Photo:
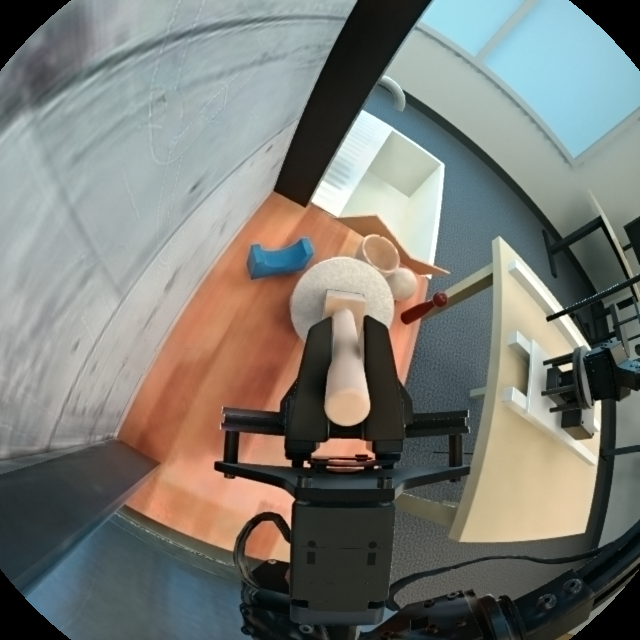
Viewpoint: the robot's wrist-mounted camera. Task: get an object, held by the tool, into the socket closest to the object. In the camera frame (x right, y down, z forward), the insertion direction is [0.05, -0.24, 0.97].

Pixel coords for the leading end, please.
[342, 308]
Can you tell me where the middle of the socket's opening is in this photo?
[342, 310]
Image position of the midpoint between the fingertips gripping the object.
[345, 331]
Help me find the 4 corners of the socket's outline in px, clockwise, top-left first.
[326, 288], [364, 294], [358, 331], [320, 326]
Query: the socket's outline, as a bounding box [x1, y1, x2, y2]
[320, 288, 364, 331]
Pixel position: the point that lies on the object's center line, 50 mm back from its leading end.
[344, 324]
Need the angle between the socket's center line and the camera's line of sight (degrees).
12 degrees
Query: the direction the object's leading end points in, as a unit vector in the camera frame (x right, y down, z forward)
[0.05, -0.23, 0.97]
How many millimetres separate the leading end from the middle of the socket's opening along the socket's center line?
Hard to tell when looking along the axis: probably 0 to 13 mm. A side view would settle it.
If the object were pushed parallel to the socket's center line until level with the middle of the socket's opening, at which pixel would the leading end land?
[341, 308]
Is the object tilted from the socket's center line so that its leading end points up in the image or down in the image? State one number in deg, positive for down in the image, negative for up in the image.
1
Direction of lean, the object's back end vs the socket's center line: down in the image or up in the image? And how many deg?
up, 1 degree
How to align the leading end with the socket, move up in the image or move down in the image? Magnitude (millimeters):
down, 2 mm
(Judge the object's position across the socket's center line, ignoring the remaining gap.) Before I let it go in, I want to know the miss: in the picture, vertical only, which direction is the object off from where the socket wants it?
Up
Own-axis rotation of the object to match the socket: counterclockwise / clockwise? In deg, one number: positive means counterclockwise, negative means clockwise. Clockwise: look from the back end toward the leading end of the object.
0
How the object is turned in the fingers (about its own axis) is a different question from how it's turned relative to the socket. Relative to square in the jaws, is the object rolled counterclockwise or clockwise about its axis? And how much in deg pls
clockwise, 8 degrees
